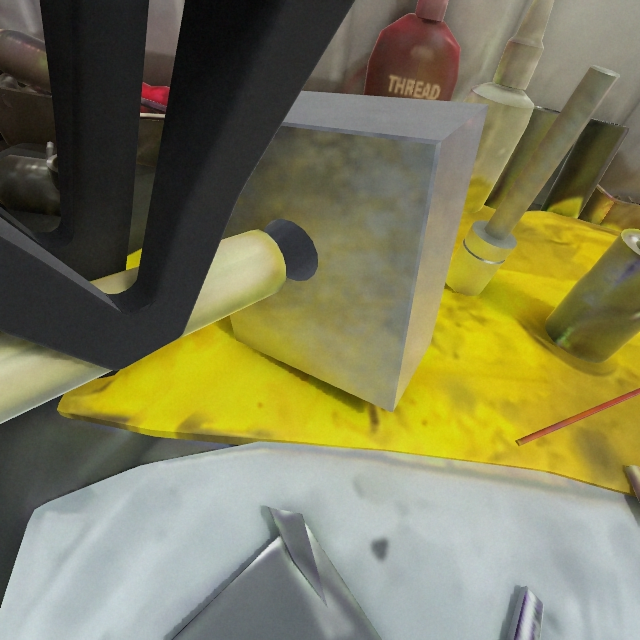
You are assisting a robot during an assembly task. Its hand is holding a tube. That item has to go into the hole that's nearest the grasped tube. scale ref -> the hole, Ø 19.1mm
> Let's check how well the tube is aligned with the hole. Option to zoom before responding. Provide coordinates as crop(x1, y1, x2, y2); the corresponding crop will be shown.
crop(170, 150, 350, 330)
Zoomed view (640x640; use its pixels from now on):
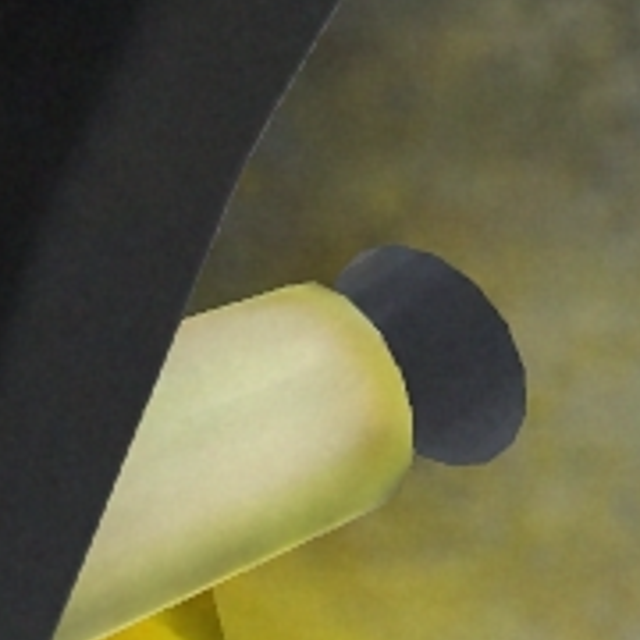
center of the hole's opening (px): (424, 361)
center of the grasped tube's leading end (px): (341, 395)
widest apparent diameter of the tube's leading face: 238 px
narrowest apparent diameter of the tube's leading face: 130 px
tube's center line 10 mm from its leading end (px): (231, 439)
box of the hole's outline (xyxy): [330, 243, 526, 466]
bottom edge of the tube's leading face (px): (394, 499)
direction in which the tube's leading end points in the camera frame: [0.68, -0.41, 0.61]
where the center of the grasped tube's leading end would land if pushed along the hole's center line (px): (412, 343)
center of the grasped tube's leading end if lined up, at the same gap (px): (354, 413)
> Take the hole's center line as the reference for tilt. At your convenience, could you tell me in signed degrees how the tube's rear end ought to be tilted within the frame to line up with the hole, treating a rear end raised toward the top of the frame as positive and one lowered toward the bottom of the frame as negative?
-12°
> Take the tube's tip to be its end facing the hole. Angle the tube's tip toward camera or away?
away
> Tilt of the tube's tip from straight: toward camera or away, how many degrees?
Toward, 4°
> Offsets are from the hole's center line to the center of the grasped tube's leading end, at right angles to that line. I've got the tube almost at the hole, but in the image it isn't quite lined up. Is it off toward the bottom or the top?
top
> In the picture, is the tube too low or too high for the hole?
It's too high in the picture.
